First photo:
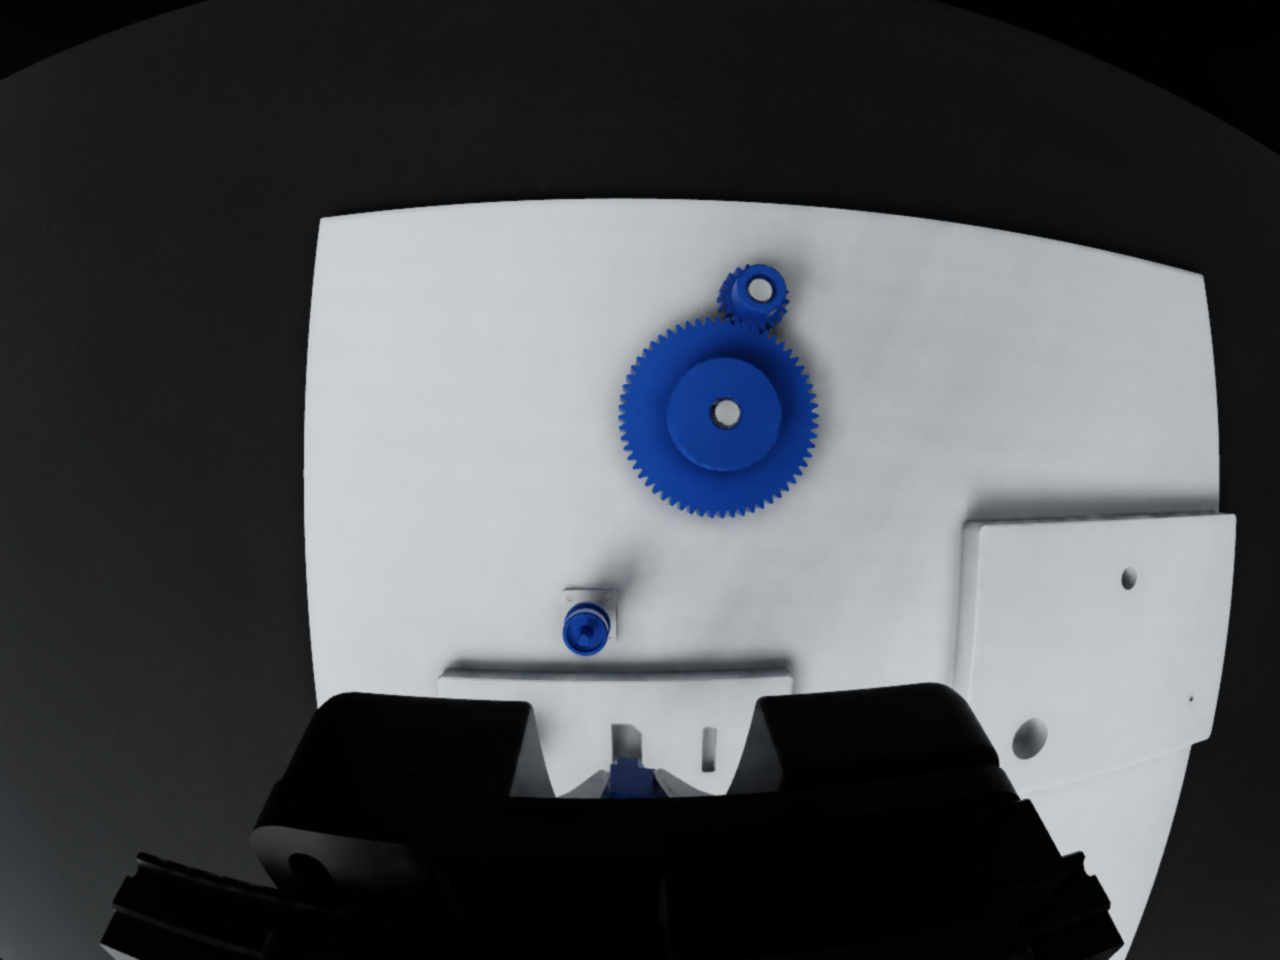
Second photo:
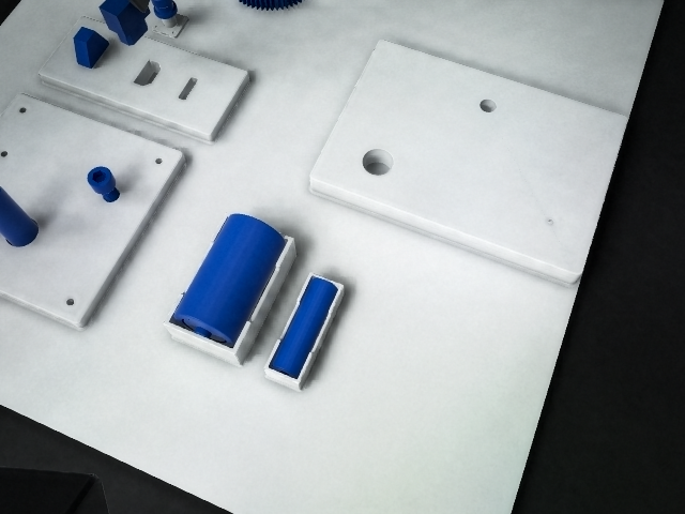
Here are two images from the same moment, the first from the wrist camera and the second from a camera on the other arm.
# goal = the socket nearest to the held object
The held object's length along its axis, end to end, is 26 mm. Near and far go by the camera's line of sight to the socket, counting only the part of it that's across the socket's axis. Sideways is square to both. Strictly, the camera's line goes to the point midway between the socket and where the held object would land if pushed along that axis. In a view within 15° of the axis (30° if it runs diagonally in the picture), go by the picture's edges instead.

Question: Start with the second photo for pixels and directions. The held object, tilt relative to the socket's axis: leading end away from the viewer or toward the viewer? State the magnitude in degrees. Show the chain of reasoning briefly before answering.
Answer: If it were straight, the held object would be seen about 46° from end-on
It's seen about 45° from end-on
Its back end leans 46 - 45 = 1° toward the viewer, so its leading end points away from the viewer
Answer: Away, 1 degree

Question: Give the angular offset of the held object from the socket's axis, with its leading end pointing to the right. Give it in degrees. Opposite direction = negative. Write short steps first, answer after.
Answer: Leading end at [135, 34]
20 mm back along its center line: [124, 7]
If it were straight, that would be at [124, 7]
The difference has a component of 0.2 px to the left
At about 1.92 px/mm, that's 0.2 / 1.92 = 0.1 mm
Its back end leans asin(0.1 / 20) = 0° that way
Answer: 0

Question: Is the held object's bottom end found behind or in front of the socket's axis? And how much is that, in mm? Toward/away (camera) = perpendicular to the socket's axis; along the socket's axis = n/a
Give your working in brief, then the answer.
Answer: The second photo: leading end at [135, 34], socket at [148, 73]
The first photo: leading end at [627, 783], socket at [627, 749]
Let g be the gap along the axis, d the offset away from the second photo's camera, and s the offset to the right in the second photo
s ≈ 1.6 mm
In the second photo it looks 21.5 mm out along the axis: 0.68 g + 0.73 d = 21.5
In the first photo it looks 9.8 mm out along the axis: 0.41 g - 0.63 d - 0.67 s = 9.8
Solving: g = 29.5 mm, d = 2.0 mm
Answer: Behind, 2.0 mm
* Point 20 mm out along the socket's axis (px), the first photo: [627, 775]
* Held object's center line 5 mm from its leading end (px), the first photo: [627, 791]
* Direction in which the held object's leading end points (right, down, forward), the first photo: [-0.03, -0.01, 1.00]
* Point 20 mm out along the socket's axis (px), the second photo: [138, 49]
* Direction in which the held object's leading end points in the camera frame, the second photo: [0.01, 0.40, 0.91]
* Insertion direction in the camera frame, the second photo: [0.01, 0.42, 0.91]
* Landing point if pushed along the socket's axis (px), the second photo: [150, 70]
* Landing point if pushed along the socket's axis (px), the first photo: [626, 743]
